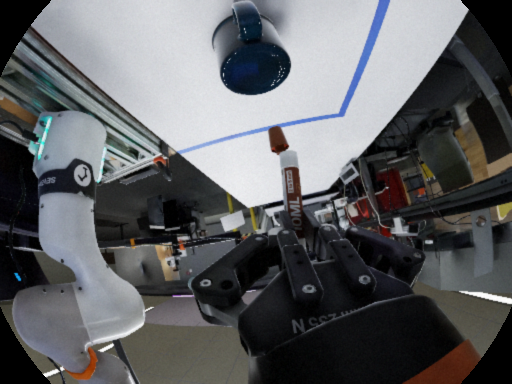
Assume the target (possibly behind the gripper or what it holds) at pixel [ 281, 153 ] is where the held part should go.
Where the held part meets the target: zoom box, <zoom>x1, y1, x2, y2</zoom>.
<zoom>220, 110, 320, 210</zoom>
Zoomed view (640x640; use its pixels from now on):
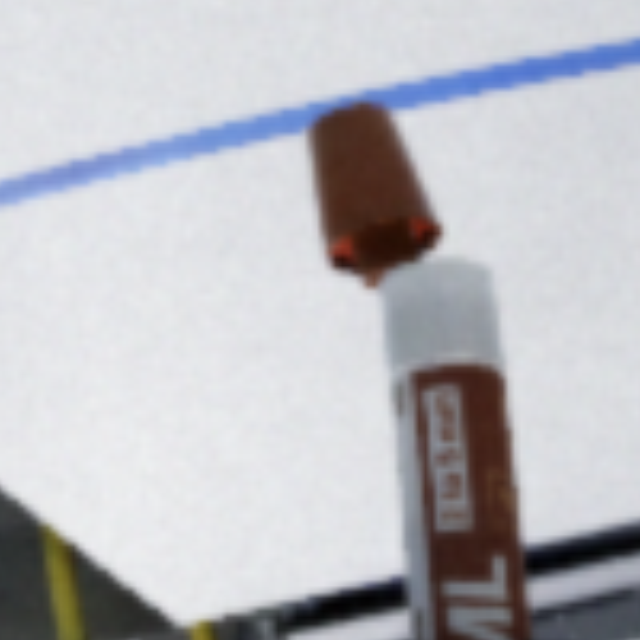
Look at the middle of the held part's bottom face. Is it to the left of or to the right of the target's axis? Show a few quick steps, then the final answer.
Leading end at (436, 280), target at (393, 278)
Gap along the axis ≈ 2.3 mm
Pushed straight on, it lands at (432, 267)
Its miss has a component of 40.5 px to the right
Scale that way ≈ 6.45 px/mm
Offset = 40.5 / 6.45 = 6.3 mm
Answer: Right
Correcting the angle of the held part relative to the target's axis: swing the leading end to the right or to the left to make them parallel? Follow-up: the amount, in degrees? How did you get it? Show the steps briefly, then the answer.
Leading end at (436, 280)
50 mm back along its center line: (468, 603)
If it were straight, that would be at (521, 595)
The difference has a component of 53.3 px to the left
At about 6.95 px/mm, that's 53.3 / 6.95 = 7.7 mm
Its rear end leans asin(7.7 / 50) = 9° that way, so its leading end points to the right
Answer: 9° left
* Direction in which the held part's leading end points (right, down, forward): [-0.05, -0.97, 0.22]
